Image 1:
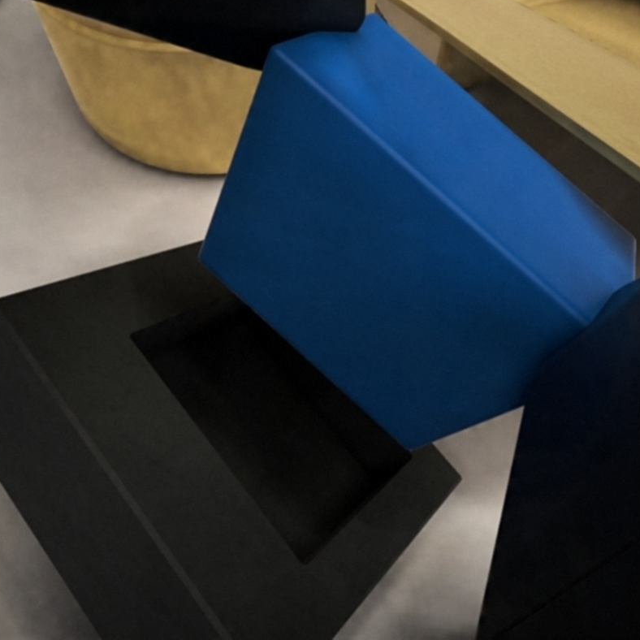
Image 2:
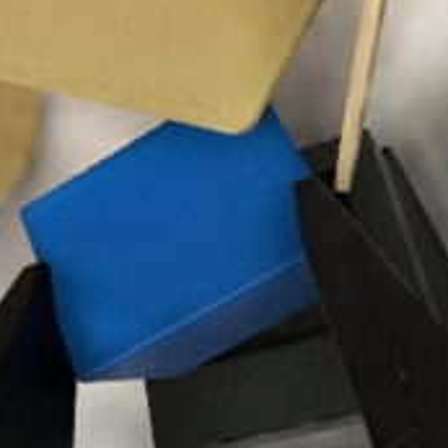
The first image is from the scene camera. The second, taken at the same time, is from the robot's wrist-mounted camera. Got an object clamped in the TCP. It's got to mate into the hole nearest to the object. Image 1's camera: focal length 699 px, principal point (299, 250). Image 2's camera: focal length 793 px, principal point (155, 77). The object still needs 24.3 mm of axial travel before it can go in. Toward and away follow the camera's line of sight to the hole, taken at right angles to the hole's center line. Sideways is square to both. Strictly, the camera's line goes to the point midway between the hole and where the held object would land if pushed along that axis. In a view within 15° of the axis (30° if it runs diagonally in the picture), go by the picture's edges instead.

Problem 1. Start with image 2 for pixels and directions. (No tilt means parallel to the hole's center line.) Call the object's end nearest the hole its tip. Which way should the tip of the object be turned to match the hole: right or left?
Right
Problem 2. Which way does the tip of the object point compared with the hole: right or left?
Left
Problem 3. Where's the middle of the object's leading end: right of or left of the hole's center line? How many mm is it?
Left, 2 mm
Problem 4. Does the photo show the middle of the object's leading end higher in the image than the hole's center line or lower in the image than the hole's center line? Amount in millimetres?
Lower, 2 mm
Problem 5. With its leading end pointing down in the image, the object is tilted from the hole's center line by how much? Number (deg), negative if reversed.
-1
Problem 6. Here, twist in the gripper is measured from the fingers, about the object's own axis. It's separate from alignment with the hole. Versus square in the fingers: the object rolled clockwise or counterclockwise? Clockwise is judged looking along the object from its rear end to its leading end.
Counterclockwise
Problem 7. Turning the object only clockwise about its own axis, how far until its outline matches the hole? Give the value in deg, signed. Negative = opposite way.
14
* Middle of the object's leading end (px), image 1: (347, 297)
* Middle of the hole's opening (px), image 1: (280, 400)
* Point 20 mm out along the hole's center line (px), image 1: (349, 326)
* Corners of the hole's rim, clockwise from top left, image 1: (127, 334), (263, 280), (413, 456), (304, 567)
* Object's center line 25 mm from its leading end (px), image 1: (461, 177)
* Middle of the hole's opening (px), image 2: (268, 266)
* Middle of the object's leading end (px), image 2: (221, 254)
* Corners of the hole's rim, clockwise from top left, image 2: (169, 220), (338, 167), (385, 320), (196, 367)
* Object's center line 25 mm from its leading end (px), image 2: (175, 225)
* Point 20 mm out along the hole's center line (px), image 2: (239, 246)
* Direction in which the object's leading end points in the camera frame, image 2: [0.38, 0.39, 0.84]
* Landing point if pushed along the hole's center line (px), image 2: (258, 277)
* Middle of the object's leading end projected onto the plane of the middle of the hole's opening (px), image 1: (263, 391)
